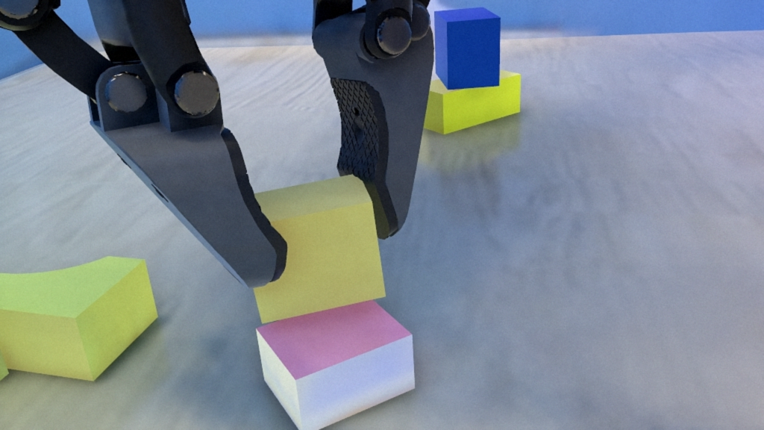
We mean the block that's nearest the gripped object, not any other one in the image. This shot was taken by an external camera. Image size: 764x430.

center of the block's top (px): [332, 331]
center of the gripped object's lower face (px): [320, 291]
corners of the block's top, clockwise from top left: [255, 328], [363, 290], [412, 334], [295, 380]
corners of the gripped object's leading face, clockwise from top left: [258, 286], [372, 262], [385, 296], [262, 323]
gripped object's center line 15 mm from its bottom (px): [310, 239]
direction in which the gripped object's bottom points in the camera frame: [0.12, 0.88, 0.46]
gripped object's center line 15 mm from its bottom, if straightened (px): [314, 237]
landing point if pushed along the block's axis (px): [321, 303]
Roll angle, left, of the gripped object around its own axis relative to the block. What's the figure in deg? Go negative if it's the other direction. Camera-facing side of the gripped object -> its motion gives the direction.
18
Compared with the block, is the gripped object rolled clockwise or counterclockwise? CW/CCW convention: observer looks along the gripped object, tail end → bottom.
clockwise
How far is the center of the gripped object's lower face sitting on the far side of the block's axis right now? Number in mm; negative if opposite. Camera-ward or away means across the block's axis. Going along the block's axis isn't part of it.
13
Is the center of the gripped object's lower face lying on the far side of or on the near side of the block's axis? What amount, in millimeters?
13 mm to the far side
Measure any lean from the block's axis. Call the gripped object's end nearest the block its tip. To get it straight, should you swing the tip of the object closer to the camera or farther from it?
closer
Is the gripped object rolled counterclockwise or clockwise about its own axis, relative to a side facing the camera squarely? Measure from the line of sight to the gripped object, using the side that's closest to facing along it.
counterclockwise
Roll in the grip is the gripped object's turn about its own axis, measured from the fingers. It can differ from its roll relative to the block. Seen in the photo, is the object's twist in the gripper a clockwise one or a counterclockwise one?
It's a clockwise twist.
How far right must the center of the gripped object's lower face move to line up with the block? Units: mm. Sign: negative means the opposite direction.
2
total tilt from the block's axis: 4°
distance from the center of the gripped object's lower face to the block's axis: 13 mm
